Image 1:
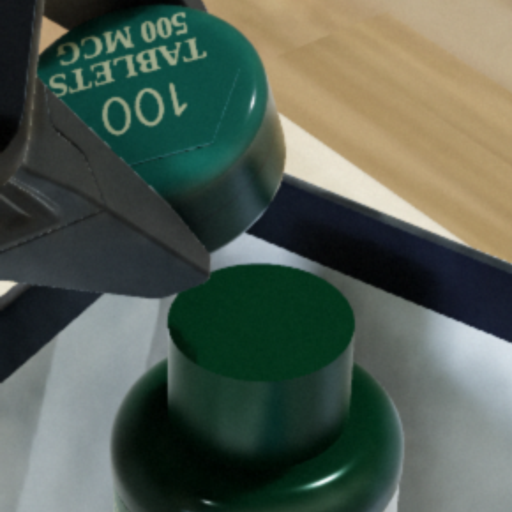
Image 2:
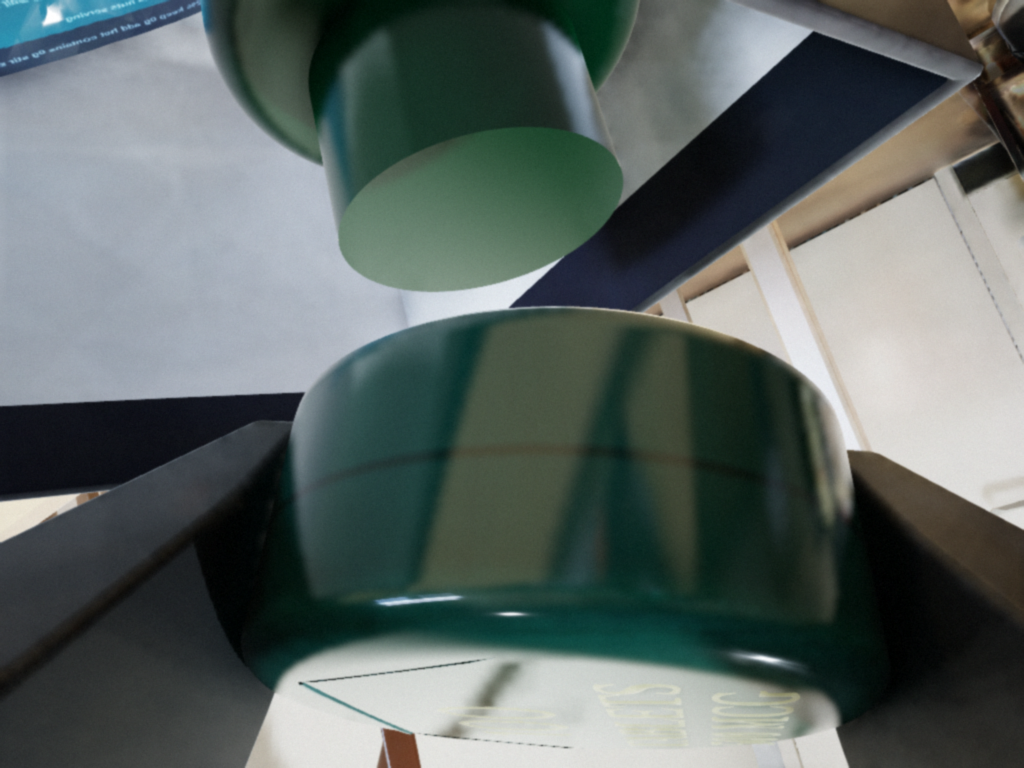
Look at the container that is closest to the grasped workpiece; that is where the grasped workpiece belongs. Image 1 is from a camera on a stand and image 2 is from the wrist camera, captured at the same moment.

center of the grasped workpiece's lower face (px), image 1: [162, 169]
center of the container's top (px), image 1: [261, 320]
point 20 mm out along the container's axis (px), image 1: [264, 224]
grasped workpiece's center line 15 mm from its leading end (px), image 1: [138, 109]
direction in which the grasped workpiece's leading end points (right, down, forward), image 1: [0.09, 0.57, 0.82]
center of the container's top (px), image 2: [483, 222]
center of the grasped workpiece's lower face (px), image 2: [561, 458]
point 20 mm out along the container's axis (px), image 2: [528, 394]
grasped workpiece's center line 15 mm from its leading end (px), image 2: [556, 664]
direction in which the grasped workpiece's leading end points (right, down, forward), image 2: [0.05, -0.85, 0.52]
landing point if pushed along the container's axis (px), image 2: [472, 129]
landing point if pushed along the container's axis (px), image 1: [163, 319]

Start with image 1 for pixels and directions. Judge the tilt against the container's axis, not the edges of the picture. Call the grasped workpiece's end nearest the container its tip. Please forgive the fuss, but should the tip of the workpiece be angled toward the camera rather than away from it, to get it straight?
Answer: Yes

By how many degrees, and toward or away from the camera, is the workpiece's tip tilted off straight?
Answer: 16 degrees, away from the camera.

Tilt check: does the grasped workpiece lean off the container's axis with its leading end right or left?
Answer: right

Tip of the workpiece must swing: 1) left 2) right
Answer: 1

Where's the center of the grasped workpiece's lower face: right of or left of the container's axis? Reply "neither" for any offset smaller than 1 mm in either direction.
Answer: left

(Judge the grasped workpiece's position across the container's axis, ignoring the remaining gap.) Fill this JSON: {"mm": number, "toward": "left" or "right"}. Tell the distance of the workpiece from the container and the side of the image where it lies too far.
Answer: {"mm": 16.1, "toward": "left"}

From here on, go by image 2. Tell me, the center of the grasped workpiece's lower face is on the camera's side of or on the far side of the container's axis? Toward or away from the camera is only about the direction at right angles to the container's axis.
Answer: camera's side

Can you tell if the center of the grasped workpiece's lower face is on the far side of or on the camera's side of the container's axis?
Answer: camera's side

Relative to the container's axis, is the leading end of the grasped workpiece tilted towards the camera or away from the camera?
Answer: away
